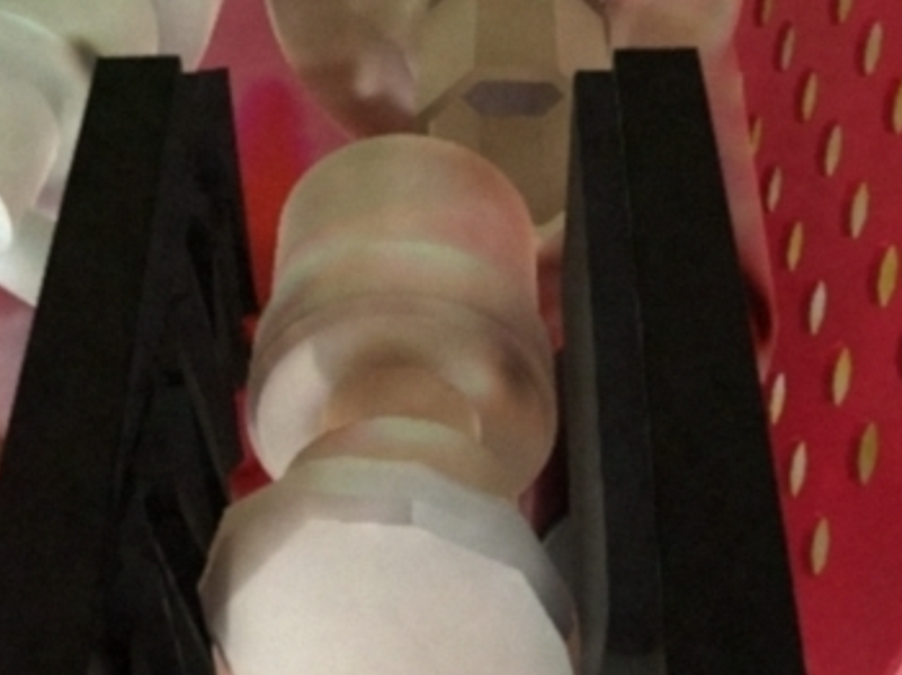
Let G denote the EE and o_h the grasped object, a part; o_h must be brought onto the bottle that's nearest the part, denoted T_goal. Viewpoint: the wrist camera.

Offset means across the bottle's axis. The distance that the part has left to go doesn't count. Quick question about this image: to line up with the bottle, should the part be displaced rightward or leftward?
It should be displaced rightward.
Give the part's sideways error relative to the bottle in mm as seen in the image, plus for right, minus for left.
-10 mm
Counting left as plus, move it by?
-10 mm
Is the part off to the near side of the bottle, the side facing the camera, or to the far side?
far
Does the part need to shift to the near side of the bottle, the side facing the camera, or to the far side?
near
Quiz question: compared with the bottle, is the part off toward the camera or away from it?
Away from it
